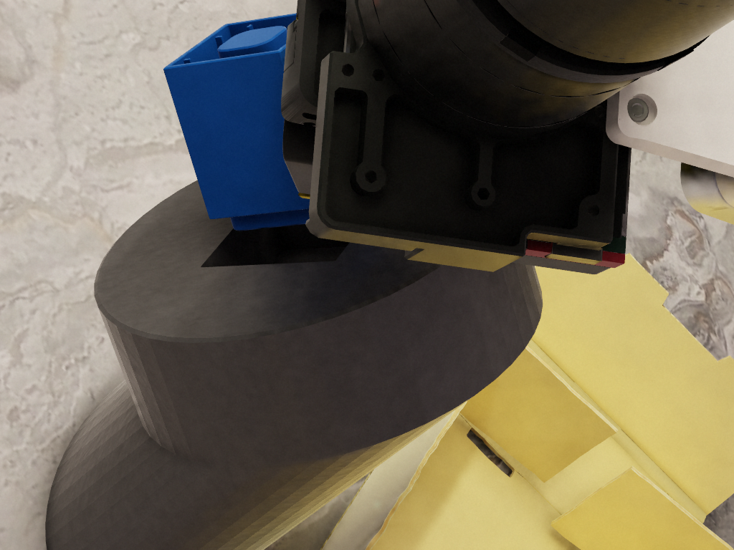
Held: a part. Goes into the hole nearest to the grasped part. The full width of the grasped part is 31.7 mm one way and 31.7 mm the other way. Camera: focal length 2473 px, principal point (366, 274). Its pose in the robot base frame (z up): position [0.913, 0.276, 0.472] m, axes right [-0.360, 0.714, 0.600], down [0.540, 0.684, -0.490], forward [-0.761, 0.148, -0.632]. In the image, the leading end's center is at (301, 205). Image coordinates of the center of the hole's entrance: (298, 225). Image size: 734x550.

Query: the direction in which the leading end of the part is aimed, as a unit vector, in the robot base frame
[0.15, 0.86, -0.49]
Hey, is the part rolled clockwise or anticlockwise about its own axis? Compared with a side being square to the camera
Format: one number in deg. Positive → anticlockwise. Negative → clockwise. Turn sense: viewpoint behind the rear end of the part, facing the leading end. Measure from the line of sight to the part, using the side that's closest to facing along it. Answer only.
-31
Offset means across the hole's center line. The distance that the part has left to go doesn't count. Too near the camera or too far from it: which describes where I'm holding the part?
Too far from it.
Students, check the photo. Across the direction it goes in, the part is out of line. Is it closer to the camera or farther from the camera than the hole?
Farther
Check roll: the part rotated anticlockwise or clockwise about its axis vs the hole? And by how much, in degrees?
1° anticlockwise
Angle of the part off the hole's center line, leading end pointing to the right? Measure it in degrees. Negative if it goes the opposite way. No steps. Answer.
-2
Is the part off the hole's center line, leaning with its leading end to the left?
Yes
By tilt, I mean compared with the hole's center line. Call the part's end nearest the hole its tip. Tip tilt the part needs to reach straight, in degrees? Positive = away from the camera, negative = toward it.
+7°
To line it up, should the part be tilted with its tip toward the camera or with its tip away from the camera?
Tilt it 7° with its tip away from the camera.
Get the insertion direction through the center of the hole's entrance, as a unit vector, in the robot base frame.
[0.03, 0.85, -0.53]
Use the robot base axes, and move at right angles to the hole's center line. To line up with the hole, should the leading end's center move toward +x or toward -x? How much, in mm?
2.7 mm +x
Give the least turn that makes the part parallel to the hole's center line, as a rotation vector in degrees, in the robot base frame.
[-2, 4, 6]
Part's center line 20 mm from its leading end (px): (278, 128)
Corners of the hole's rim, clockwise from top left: (264, 191), (395, 183), (335, 261), (200, 267)
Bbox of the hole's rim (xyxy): [200, 183, 395, 267]
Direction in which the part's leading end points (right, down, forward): [0.26, 0.91, 0.32]
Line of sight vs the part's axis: 73°
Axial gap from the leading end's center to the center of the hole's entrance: 3.7 mm
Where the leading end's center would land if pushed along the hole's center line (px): (305, 219)
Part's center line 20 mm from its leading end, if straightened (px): (277, 132)
